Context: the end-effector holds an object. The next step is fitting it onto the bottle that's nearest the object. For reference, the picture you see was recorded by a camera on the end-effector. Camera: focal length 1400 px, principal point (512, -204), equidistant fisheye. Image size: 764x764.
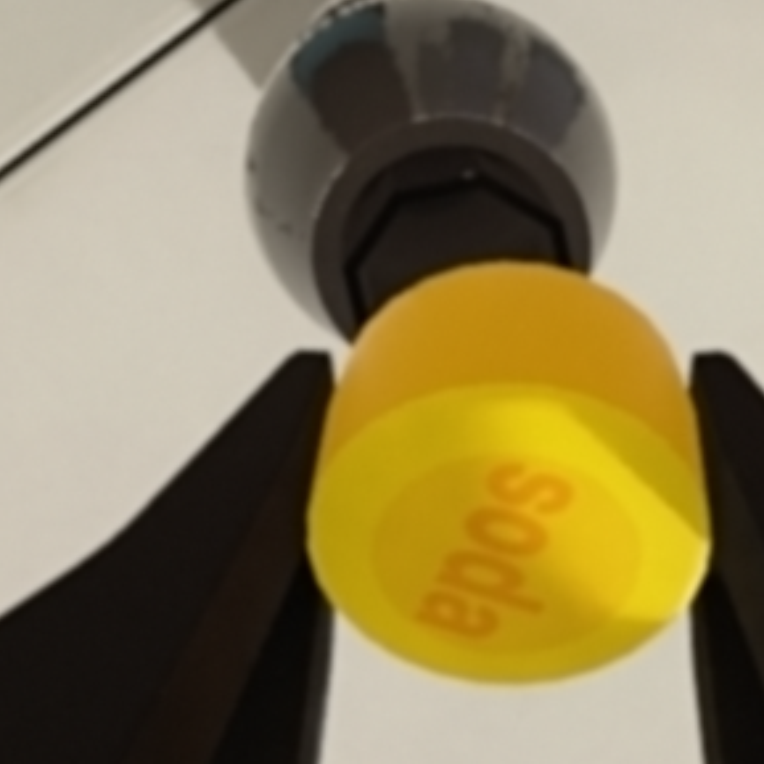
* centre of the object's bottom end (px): (511, 413)
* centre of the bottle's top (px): (462, 289)
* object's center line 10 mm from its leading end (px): (510, 485)
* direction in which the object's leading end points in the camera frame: [0.01, -0.13, 0.99]
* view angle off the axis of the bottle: 15°
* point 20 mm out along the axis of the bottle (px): (478, 348)

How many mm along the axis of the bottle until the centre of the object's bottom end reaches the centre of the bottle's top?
Unclear when looking along the axis: probably 13 to 27 mm. A look from the side would help.
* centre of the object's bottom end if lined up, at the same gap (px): (483, 363)
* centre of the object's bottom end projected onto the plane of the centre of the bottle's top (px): (486, 332)

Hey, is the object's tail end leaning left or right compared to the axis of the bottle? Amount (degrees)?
10° left

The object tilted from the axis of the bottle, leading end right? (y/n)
yes

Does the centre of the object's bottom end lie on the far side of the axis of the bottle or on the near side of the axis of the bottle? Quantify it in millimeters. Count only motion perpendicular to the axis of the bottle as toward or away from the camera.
5 mm to the far side

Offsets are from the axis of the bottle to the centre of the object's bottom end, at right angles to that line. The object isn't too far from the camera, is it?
Yes, it is.

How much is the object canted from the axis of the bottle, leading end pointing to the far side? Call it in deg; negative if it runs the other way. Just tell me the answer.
-11

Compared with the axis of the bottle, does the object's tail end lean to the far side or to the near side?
far side
